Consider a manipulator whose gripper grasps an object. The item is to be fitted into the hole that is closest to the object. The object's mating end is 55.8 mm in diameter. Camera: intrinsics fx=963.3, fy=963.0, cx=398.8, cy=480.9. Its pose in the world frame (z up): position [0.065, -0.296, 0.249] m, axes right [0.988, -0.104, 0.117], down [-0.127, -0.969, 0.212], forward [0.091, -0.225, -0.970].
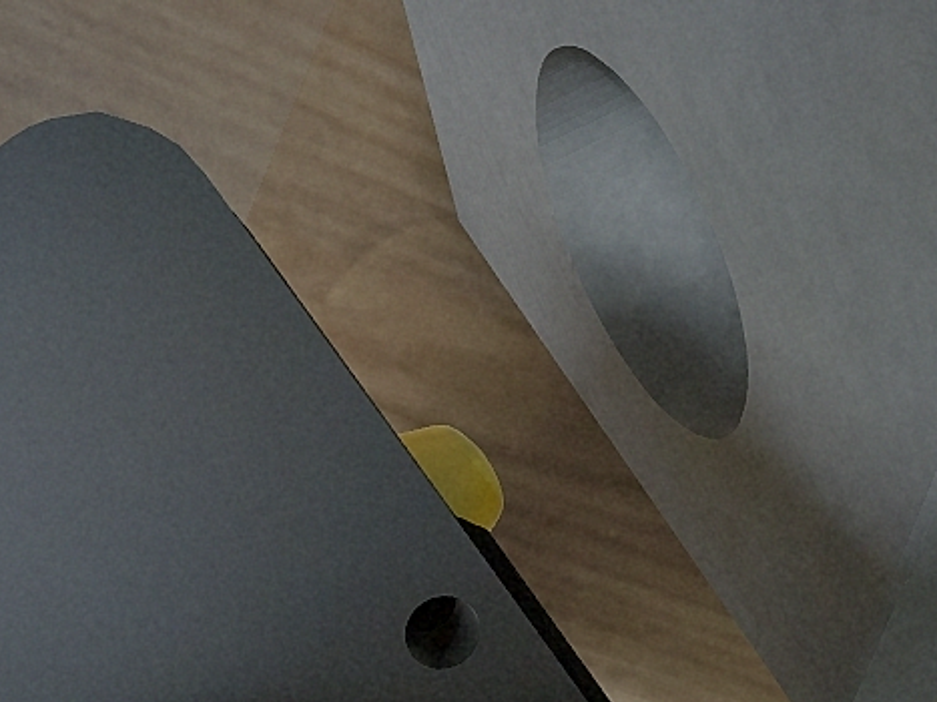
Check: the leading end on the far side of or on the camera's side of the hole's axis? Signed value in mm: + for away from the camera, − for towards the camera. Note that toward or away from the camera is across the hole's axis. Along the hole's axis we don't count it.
6.7

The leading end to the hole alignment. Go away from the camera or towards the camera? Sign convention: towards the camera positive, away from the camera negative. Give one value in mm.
6.7

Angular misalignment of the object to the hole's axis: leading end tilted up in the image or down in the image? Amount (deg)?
Up, 10°

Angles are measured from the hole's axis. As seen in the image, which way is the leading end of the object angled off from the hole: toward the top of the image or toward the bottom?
top

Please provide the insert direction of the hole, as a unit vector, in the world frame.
[0.95, 0.33, 0.00]

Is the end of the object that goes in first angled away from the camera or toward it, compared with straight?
toward

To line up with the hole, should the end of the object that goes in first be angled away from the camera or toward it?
away

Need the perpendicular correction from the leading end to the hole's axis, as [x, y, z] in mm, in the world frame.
[-6.0, 17.5, 3.1]

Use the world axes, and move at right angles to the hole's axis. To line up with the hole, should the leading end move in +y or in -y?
+y

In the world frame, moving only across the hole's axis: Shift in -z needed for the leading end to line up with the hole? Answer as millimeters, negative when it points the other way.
-3.1
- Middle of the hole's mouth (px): (630, 254)
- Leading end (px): (486, 457)
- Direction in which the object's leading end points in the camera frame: [0.81, -0.58, -0.06]
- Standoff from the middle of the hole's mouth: 30.2 mm
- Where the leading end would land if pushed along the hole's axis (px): (667, 369)
